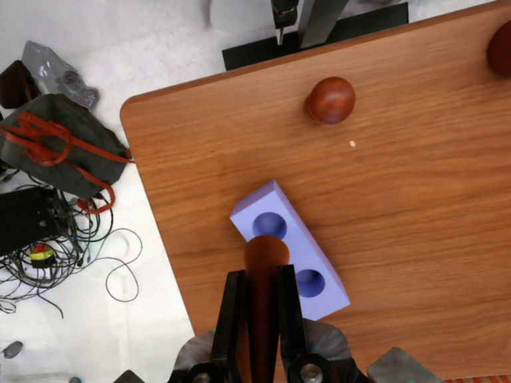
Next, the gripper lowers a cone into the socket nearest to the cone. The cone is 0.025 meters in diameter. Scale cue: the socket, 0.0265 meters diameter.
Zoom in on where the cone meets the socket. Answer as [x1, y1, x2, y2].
[170, 83, 470, 383]
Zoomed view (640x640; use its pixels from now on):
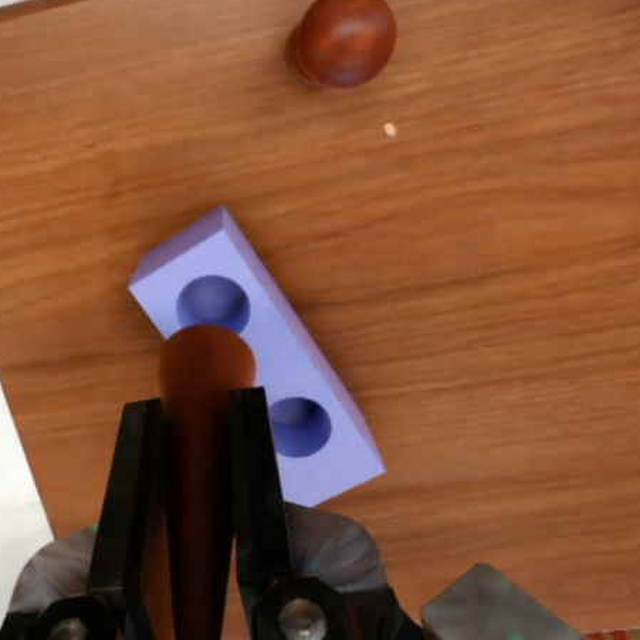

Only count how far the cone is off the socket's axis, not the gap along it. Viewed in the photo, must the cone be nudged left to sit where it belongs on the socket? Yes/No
No

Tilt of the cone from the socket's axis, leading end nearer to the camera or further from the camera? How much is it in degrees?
nearer, 1°

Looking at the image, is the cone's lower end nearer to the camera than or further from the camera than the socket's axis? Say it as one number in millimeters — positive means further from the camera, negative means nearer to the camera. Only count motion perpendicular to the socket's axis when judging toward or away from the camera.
-9.1

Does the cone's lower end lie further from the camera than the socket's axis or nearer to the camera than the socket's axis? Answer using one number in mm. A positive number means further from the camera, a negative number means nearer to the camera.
-9.1
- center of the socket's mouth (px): (212, 310)
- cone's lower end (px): (205, 369)
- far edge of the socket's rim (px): (211, 343)
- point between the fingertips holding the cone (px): (202, 432)
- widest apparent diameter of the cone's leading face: 101 px
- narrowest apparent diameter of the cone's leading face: 88 px
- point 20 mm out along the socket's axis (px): (211, 335)
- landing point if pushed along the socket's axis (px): (210, 286)
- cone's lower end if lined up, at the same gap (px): (208, 402)
